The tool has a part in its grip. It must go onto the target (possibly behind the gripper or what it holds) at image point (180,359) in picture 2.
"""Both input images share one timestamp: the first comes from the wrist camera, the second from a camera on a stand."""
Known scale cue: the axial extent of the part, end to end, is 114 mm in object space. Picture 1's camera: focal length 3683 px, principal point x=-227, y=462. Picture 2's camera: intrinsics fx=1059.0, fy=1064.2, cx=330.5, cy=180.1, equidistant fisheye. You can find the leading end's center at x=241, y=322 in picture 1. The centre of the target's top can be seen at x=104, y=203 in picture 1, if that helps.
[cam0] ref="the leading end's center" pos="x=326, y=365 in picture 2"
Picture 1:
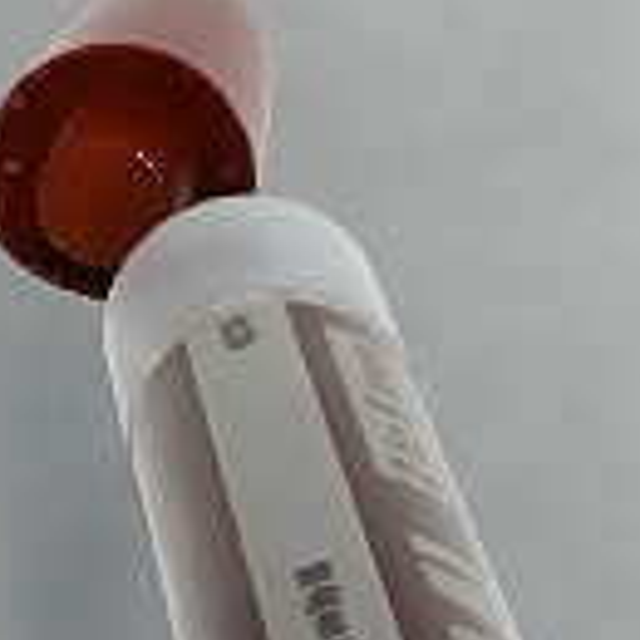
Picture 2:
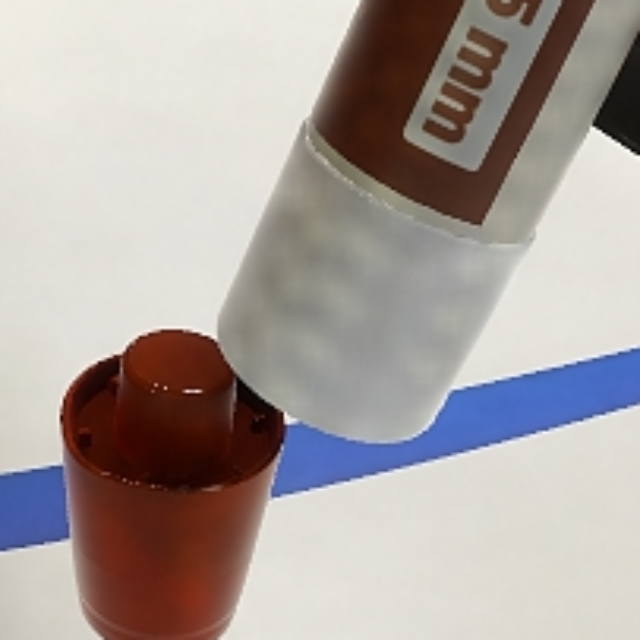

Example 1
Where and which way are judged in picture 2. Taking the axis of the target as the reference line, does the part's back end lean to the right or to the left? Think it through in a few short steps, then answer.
Leading end at x=326, y=365
20 mm back along its center line: x=444, y=128
If it were straight, that would be at x=375, y=116
The difference has a component of 72.7 px to the right
At about 15.02 px/mm, that's 72.7 / 15.02 = 4.8 mm
Its back end leans asin(4.8 / 20) = 14° that way, so its leading end points to the left
=> right
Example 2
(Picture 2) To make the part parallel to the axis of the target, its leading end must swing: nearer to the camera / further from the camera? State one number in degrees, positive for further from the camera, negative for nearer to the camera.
+4
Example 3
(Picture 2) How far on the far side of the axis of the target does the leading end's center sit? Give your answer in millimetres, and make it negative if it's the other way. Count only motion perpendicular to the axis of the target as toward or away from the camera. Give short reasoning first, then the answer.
Picture 2: leading end at x=326, y=365, target at x=180, y=359
Picture 1: leading end at x=241, y=322, target at x=104, y=203
Let g be the gap along the axis, d the offset away from picture 2's camera, and s the offset to the right in picture 2
s ≈ 11.1 mm
In picture 2 it looks 0.7 mm out along the axis: 0.81 g + 0.59 d - 0.05 s = 0.7
In picture 1 it looks 3.0 mm out along the axis: 0.38 g - 0.92 d - 0.06 s = 3.0
Solving: g = 3.4 mm, d = -2.6 mm
=> -2.6
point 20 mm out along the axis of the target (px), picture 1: x=49, y=317
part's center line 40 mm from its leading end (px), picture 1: x=331, y=606
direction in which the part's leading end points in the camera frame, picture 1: [-0.01, -0.42, 0.91]
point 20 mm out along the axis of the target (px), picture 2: x=206, y=122
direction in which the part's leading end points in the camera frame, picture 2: [-0.40, 0.85, 0.34]
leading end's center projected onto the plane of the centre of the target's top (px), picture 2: x=319, y=401
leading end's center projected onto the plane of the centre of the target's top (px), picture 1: x=248, y=303
